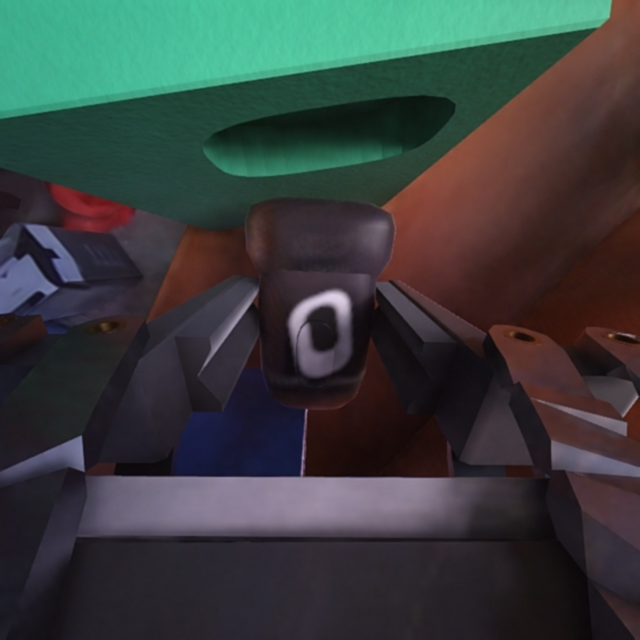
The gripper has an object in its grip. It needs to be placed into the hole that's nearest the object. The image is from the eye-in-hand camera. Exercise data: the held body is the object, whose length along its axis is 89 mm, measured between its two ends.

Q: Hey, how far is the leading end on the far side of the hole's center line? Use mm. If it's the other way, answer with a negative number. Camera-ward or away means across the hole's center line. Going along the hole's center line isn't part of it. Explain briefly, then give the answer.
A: Leading end at x=322, y=201, hole at x=326, y=145
Gap along the axis ≈ 6.9 mm
Pushed straight in, it lands at x=319, y=180
Its miss has a component of 32.5 px farther from the camera
Scale that way ≈ 1.29 px/mm
Offset = 32.5 / 1.29 = 25.2 mm
Answer: 25.2
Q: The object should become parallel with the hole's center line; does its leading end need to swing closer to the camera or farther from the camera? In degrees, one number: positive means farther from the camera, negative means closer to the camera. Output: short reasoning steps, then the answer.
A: If it were straight, the object would be seen about 77° from end-on
It's seen about 85° from end-on
Its tail end leans 85 - 77 = 8° farther from the camera, so its leading end points closer to the camera
Answer: 8
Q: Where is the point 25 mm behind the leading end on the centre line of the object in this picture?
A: x=318, y=270
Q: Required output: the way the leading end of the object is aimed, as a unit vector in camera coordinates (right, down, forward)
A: [0.06, -0.93, -0.37]
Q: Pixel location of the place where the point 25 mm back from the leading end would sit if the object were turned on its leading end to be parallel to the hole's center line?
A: x=330, y=271
